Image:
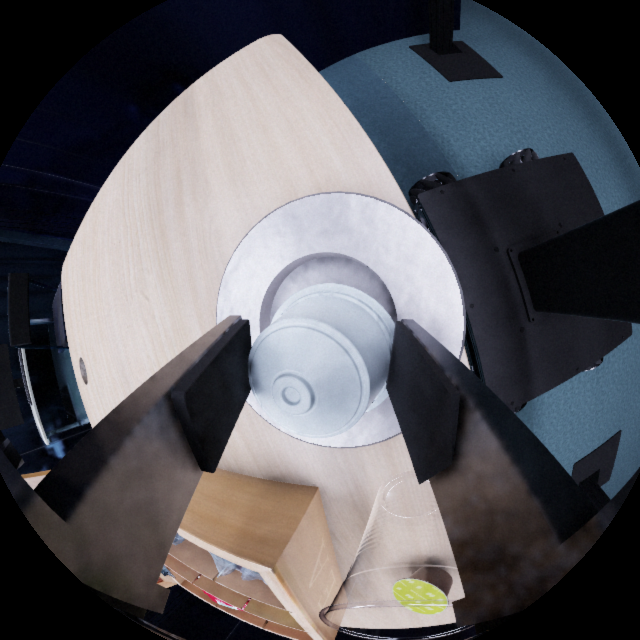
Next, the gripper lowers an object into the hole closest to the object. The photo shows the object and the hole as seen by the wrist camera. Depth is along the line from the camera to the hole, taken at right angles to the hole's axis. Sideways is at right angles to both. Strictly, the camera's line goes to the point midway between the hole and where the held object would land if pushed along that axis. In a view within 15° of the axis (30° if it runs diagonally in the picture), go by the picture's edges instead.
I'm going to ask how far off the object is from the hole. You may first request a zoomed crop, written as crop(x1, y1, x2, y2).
crop(200, 240, 490, 530)
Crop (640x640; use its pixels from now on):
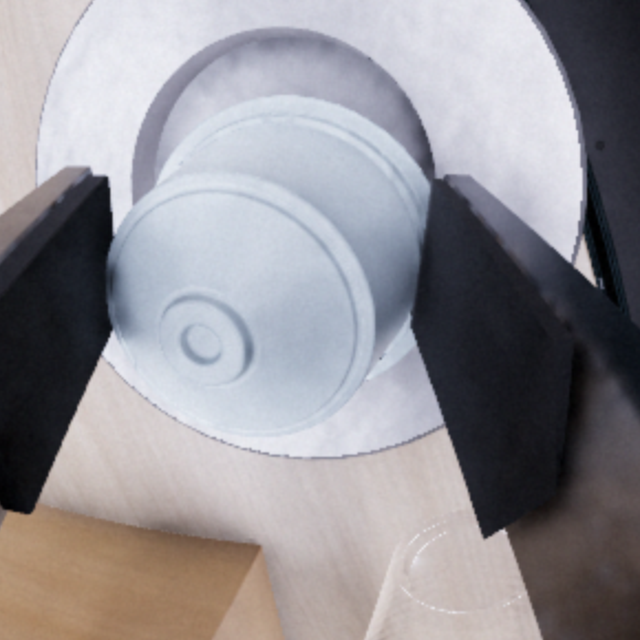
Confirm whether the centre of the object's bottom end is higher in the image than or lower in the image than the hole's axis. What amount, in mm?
11.5 mm lower
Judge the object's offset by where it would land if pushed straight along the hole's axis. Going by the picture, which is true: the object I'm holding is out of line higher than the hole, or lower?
lower
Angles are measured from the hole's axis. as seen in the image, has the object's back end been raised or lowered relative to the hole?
it's been lowered.
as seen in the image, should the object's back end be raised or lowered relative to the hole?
it should be raised.
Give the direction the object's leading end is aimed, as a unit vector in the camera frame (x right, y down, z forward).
[0.32, -0.17, 0.93]
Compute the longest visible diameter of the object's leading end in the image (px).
305
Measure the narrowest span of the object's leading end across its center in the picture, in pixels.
280
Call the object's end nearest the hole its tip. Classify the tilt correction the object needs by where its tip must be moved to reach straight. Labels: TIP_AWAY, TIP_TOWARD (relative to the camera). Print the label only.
TIP_AWAY
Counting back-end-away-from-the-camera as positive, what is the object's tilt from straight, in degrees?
3 degrees
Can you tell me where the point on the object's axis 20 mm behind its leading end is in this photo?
[248, 295]
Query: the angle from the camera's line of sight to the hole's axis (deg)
18
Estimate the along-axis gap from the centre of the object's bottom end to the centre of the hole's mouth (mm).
4.8
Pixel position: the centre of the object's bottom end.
[289, 253]
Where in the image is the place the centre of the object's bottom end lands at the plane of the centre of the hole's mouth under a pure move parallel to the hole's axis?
[296, 247]
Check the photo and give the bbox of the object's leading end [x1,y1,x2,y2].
[153, 95, 447, 387]
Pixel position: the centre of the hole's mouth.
[270, 189]
